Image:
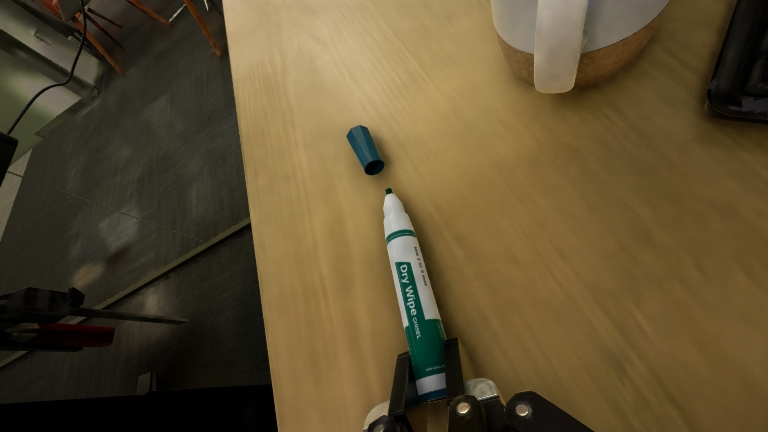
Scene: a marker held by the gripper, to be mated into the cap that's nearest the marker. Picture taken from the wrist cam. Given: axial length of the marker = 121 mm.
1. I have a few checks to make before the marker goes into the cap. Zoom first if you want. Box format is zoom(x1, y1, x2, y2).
zoom(320, 130, 420, 230)
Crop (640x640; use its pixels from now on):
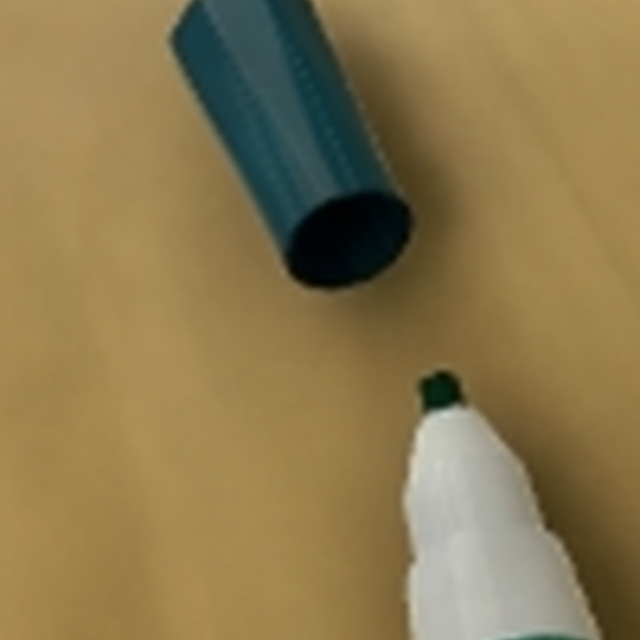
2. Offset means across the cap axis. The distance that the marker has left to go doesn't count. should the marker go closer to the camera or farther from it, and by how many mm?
closer to the camera, 3 mm
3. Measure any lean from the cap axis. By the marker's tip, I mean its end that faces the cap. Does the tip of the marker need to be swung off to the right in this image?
No.
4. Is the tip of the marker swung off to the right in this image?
Yes.
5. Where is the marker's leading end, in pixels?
(438, 372)
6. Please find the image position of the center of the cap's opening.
(349, 240)
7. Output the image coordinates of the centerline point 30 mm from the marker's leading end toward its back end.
(501, 621)
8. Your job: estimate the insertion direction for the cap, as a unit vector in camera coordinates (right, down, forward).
[-0.36, -0.76, 0.54]
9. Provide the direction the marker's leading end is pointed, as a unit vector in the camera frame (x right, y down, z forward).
[-0.19, -0.81, 0.55]
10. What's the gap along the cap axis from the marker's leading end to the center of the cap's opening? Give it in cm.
1.8 cm
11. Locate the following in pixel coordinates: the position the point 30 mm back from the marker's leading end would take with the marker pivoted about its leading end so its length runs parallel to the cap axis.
(559, 604)
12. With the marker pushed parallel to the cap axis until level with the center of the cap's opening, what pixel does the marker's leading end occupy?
(374, 248)
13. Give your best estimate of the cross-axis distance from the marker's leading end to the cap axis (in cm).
0.4 cm
